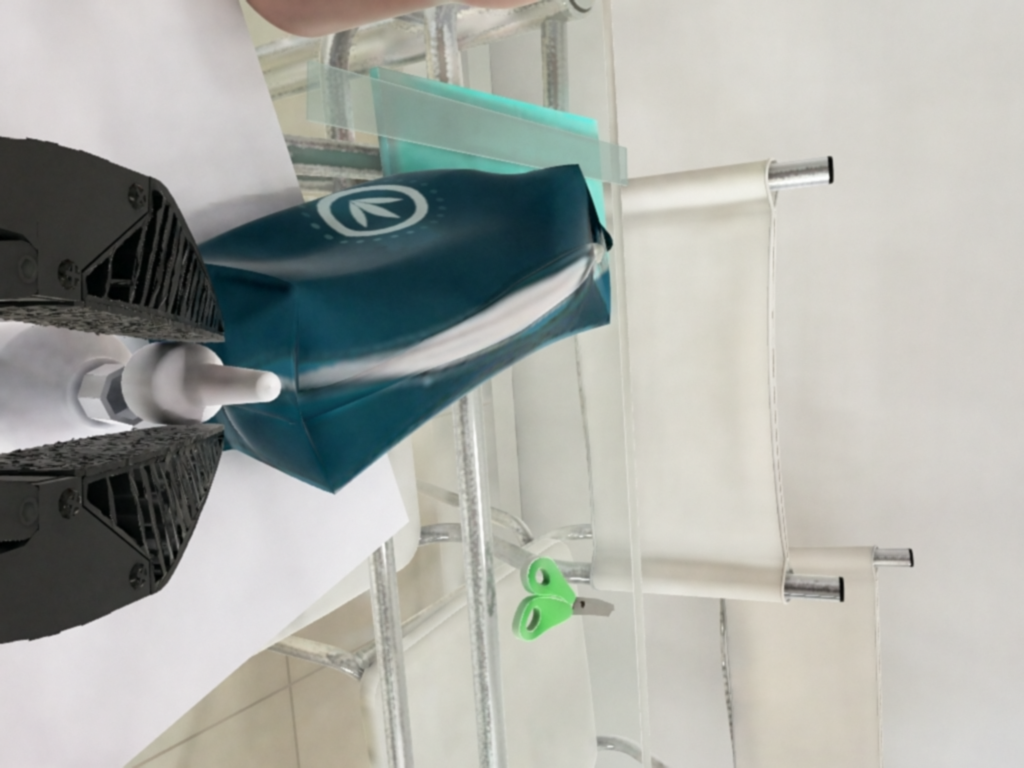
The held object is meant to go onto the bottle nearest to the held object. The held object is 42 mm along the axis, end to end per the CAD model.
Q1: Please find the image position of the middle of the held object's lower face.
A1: (159, 383)
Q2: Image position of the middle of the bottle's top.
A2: (131, 395)
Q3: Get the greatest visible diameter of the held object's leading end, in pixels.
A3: 82 px
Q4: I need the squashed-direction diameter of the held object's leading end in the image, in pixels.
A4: 77 px
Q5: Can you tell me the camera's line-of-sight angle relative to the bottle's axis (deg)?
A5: 27°
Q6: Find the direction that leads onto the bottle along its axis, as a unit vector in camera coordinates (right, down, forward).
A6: [-0.80, -0.02, 0.61]
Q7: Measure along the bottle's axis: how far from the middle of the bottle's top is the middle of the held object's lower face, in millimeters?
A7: 7.6 mm
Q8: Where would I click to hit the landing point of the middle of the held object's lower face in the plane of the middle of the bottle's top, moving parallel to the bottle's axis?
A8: (142, 382)
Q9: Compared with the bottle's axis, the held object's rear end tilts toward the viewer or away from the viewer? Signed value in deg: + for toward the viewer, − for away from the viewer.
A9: -1
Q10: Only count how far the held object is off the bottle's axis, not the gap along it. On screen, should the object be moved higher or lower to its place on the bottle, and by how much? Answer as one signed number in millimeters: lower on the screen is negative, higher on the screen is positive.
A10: -3.3 mm
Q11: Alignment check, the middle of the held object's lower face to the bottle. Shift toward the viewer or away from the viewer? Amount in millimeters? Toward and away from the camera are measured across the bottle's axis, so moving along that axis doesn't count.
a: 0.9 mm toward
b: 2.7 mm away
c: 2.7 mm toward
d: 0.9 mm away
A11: c
